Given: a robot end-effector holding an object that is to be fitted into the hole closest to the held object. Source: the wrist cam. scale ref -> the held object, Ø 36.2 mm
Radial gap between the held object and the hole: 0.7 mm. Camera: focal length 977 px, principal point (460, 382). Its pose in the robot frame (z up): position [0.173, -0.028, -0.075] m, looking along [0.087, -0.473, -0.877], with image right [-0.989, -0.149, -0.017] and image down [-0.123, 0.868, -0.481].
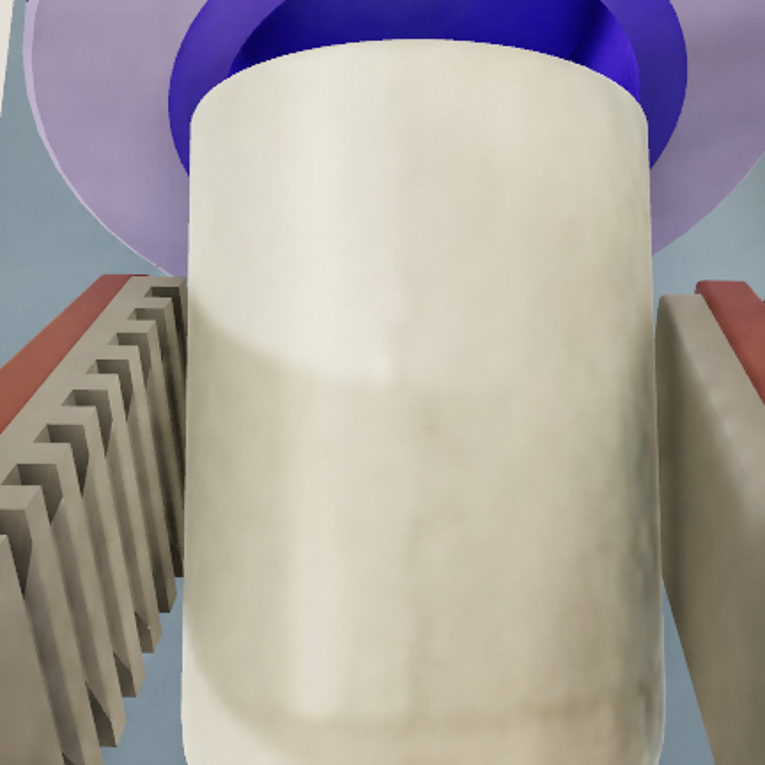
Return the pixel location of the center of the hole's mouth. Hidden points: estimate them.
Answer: (433, 129)

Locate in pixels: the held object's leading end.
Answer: (421, 137)

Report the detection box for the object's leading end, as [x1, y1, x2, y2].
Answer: [191, 34, 645, 202]

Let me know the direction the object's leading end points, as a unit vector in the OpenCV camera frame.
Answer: [-0.01, -0.99, 0.11]

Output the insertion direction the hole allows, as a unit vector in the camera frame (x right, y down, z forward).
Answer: [-0.12, -0.87, 0.48]

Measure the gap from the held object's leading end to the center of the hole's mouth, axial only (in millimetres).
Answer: 6.9 mm

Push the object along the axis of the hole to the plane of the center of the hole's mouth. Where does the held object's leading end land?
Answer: (413, 76)

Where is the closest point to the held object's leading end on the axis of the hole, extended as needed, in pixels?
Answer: (441, 188)

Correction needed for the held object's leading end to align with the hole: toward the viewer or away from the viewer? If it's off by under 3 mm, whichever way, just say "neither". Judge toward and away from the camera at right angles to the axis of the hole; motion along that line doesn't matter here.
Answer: away

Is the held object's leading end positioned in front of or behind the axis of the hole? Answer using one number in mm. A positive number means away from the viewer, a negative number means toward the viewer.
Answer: -6.6

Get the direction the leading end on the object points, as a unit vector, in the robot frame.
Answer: [0.14, -0.91, 0.38]

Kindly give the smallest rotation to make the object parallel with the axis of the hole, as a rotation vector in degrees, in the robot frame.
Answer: [22, 6, 6]

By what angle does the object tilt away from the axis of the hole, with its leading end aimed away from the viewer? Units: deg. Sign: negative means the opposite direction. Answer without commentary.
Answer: -22

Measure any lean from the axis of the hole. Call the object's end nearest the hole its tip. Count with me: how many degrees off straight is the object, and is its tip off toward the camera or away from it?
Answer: 22 degrees, toward the camera.

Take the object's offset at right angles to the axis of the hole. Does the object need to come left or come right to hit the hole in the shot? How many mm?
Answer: Right, 1.1 mm

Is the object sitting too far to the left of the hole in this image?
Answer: Yes

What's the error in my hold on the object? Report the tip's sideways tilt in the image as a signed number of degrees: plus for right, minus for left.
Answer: 7°

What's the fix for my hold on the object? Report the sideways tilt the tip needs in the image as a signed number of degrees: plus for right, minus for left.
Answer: -7°

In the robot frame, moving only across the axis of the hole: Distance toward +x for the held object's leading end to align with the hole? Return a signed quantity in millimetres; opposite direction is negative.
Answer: -1.4

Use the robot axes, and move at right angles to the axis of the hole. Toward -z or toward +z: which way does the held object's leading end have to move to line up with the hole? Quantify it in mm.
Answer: -z, 6.5 mm
